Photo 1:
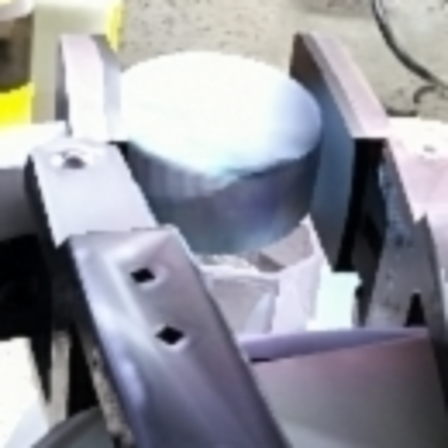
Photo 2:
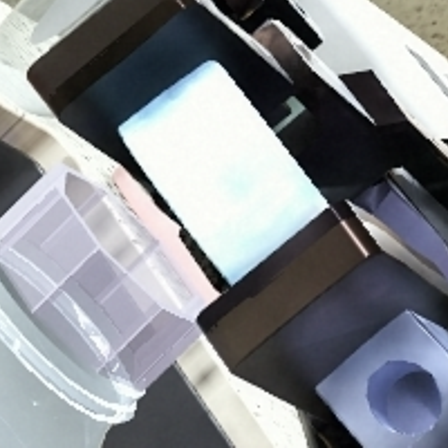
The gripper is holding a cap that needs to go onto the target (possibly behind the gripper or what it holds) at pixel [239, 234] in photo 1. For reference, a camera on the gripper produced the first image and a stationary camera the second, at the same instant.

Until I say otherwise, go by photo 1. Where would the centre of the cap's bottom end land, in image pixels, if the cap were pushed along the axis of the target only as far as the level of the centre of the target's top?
(198, 230)

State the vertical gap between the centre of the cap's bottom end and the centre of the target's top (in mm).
7.4

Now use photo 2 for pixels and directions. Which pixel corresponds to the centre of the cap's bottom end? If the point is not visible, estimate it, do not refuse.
(200, 238)

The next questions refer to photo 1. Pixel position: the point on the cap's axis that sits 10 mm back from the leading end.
(211, 131)

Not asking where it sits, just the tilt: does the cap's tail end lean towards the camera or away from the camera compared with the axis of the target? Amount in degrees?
12° towards

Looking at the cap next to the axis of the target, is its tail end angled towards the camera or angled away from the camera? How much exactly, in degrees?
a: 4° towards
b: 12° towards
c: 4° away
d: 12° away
b

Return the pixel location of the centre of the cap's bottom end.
(203, 186)

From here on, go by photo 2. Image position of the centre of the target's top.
(131, 244)

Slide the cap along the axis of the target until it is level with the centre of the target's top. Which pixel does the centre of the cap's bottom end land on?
(156, 280)

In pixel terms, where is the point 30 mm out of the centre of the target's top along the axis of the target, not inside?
(310, 71)

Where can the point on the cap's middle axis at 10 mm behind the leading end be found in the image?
(267, 186)

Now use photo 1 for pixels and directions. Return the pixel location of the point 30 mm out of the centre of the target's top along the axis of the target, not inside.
(265, 47)

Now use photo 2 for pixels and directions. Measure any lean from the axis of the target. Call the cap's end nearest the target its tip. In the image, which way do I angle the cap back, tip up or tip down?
Tip down

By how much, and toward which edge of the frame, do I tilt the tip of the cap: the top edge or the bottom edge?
6° toward the bottom edge
